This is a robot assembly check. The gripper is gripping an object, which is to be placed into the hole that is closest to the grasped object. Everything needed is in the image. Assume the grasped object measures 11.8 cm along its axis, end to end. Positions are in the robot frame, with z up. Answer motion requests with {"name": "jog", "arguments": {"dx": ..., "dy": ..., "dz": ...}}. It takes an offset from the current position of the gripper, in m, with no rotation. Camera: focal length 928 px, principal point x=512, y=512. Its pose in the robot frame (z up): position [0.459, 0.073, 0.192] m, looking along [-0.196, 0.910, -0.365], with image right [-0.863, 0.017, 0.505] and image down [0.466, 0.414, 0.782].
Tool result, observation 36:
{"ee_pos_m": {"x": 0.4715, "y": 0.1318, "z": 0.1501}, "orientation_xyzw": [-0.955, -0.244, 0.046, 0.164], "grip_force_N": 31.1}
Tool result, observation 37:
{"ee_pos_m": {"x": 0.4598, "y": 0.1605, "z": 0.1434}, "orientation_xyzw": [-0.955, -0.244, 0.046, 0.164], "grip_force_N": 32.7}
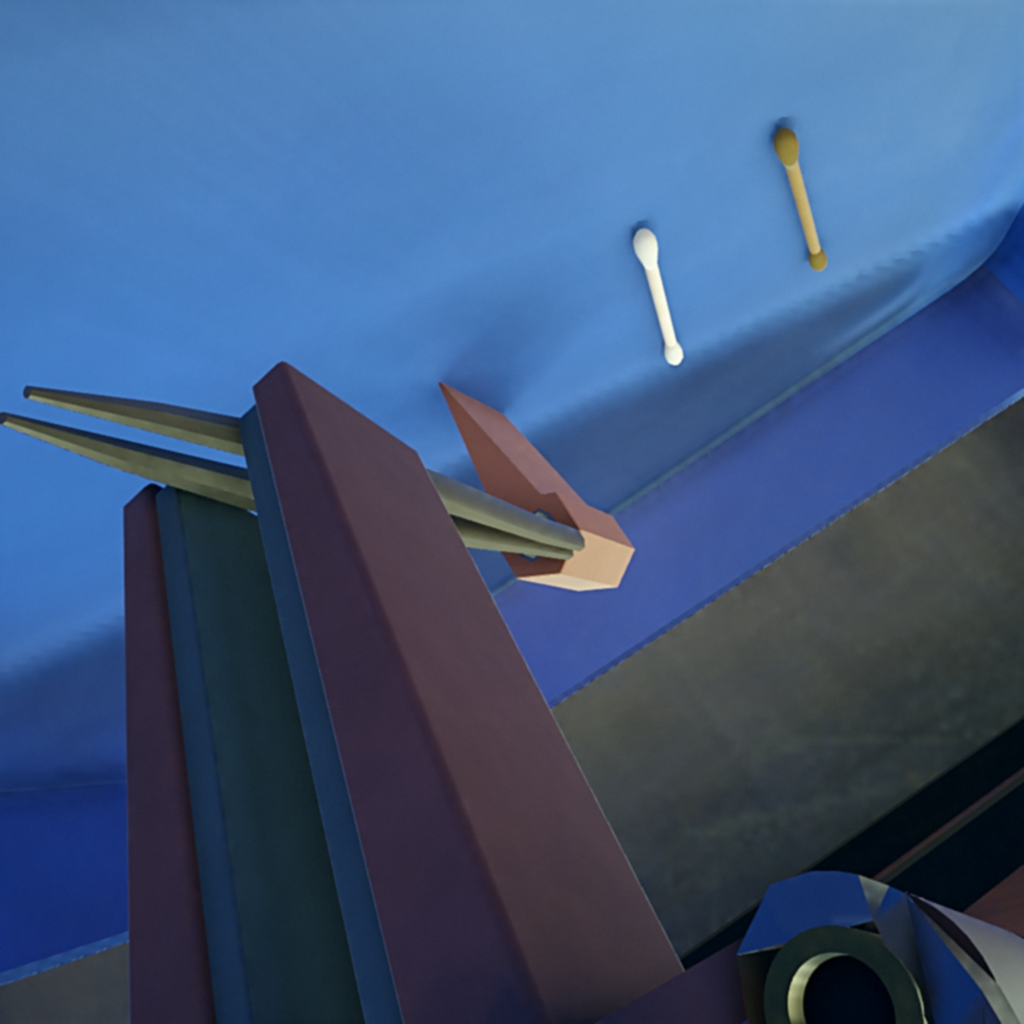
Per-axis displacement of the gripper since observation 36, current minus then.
{"x": -0.0117, "y": 0.0287, "z": -0.0067}

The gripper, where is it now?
{"x": 0.4598, "y": 0.1605, "z": 0.1434}

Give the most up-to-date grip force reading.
32.7 N

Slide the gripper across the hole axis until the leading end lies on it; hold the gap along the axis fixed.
{"name": "jog", "arguments": {"dx": 0.0046, "dy": 0.0025, "dz": -0.0063}}
